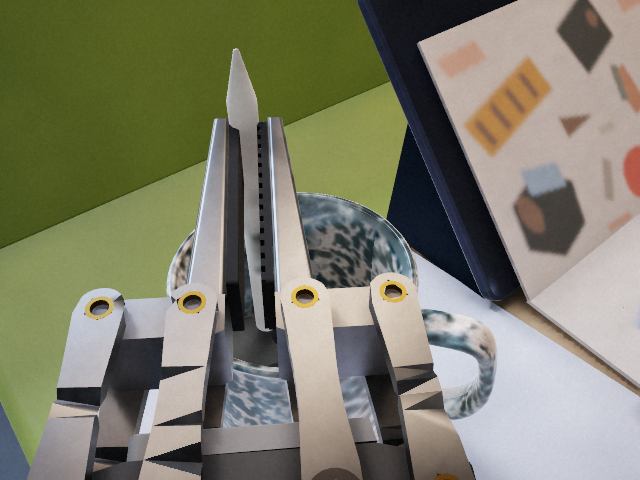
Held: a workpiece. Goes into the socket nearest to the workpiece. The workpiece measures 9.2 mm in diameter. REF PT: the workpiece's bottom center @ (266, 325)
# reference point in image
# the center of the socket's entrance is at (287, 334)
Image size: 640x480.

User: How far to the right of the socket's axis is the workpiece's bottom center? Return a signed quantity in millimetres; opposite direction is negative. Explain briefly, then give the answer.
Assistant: Bottom at (266, 325), socket at (287, 334)
Gap along the axis ≈ 2.0 mm
Pushed straight in, it lands at (267, 328)
Its miss has a component of 19.2 px left
Scale that way ≈ 2.32 px/mm
Offset = 19.2 / 2.32 = 8.3 mm
=> -8.3

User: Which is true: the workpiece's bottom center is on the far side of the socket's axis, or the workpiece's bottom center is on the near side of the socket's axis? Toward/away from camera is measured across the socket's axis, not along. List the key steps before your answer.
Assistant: Bottom at (266, 325), socket at (287, 334)
Gap along the axis ≈ 2.0 mm
Pushed straight in, it lands at (267, 328)
Its miss has a component of 8.0 px to the far side
Scale that way ≈ 1.82 px/mm
Offset = 8.0 / 1.82 = 4.4 mm
=> far side

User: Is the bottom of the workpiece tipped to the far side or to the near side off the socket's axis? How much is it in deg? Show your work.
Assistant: Bottom at (266, 325)
50 mm back along its center line: (258, 246)
If it were straight, that would be at (257, 240)
The difference has a component of 6.1 px to the near side
At about 1.82 px/mm, that's 6.1 / 1.82 = 3.4 mm
Its tail end leans asin(3.4 / 50) = 4° that way, so its bottom points to the far side
=> far side, 4 degrees

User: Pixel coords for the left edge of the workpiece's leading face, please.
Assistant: (257, 326)

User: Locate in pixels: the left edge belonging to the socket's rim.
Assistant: (271, 335)

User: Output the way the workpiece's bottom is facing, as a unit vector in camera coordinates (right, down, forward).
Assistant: [0.00, 0.69, 0.73]

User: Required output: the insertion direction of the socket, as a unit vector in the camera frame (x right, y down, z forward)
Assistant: [0.01, 0.73, 0.68]

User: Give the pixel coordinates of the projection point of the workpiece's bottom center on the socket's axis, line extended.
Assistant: (286, 331)

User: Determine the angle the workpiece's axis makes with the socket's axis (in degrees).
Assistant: 4 degrees
